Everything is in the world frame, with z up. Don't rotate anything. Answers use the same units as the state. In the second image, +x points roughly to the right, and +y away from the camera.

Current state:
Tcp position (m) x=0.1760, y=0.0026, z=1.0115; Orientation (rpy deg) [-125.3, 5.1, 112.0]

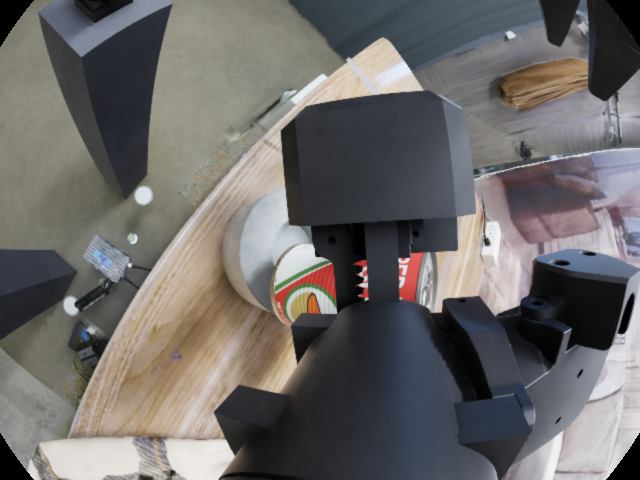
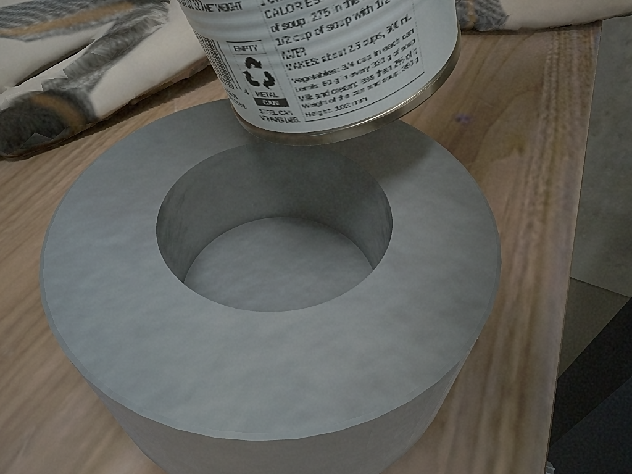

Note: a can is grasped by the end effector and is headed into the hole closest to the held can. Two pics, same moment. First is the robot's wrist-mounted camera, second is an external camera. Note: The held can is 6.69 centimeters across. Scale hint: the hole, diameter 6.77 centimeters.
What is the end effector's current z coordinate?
1.0115
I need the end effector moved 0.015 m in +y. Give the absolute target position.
x=0.1760, y=0.0176, z=1.0115
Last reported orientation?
[-125.3, 5.1, 112.0]
